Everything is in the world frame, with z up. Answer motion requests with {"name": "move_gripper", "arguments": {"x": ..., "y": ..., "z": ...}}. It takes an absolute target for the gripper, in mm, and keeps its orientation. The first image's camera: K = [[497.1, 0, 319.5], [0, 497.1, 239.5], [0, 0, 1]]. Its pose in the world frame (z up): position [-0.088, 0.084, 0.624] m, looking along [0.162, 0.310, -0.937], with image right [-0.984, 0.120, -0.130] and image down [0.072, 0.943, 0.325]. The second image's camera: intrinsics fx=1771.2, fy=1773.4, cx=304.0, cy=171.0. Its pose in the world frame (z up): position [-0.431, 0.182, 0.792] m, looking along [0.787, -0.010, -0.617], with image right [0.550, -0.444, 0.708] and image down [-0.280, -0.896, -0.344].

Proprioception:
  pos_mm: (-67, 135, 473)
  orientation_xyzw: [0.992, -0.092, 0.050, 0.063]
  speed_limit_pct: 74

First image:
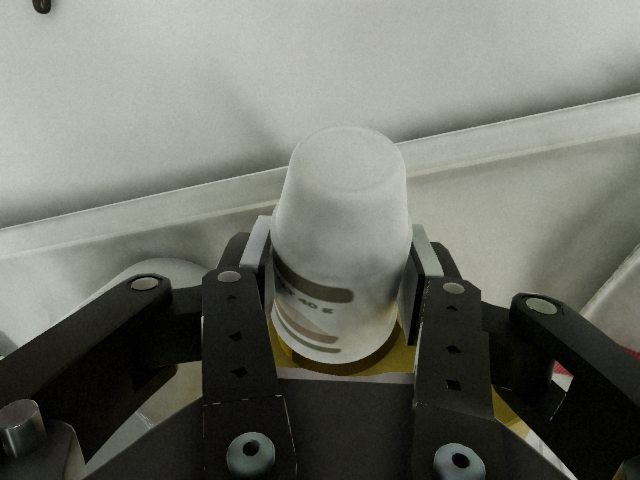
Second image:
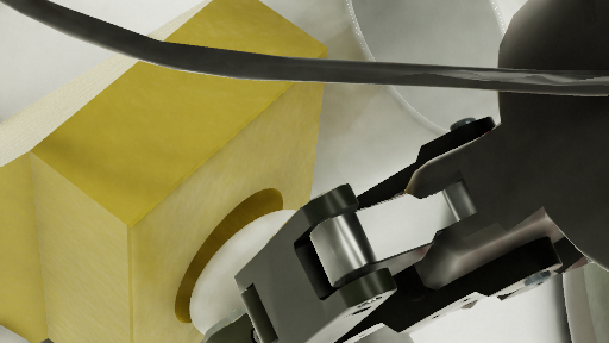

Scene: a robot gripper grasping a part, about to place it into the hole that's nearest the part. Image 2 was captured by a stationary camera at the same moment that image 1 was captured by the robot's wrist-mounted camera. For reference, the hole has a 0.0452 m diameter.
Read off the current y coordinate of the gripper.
135 mm

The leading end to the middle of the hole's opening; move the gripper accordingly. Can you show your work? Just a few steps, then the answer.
Now at (-67, 135, 473)
Move by (-1, 6, -4)
x: -67 - 1 = -68
y: 135 + 6 = 141
z: 473 - 4 = 469
So: {"name": "move_gripper", "arguments": {"x": -68, "y": 141, "z": 469}}

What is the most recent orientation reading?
[0.992, -0.092, 0.050, 0.063]

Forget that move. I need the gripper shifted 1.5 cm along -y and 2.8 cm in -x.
{"name": "move_gripper", "arguments": {"x": -95, "y": 120, "z": 473}}
